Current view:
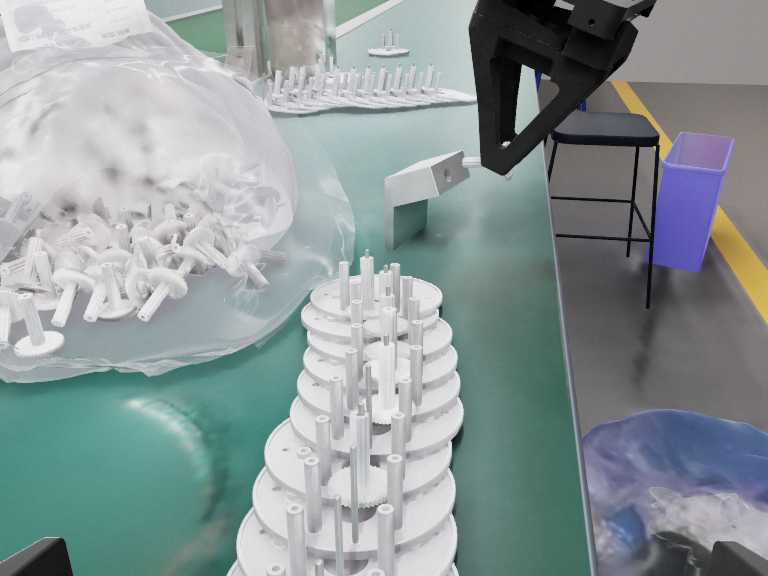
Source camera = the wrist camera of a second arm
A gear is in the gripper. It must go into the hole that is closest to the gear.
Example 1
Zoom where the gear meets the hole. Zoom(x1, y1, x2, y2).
zoom(420, 100, 520, 200)
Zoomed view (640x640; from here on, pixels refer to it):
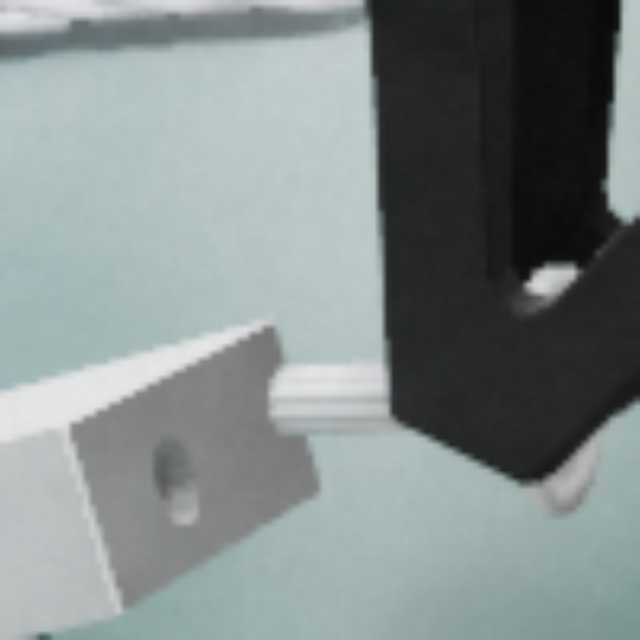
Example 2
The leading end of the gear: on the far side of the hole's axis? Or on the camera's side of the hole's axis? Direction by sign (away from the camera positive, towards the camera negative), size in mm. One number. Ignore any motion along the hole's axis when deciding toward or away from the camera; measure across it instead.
0
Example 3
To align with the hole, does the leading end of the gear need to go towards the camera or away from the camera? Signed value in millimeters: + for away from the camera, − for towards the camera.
0
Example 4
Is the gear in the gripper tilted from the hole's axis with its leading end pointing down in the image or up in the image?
up
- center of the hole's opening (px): [176, 481]
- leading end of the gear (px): [282, 401]
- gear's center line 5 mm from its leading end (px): [335, 399]
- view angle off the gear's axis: 67°
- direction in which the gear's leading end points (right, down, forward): [-0.87, -0.06, 0.49]
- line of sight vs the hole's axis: 64°
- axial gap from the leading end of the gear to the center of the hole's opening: 12 mm
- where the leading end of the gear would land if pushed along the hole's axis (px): [163, 432]
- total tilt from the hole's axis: 12°
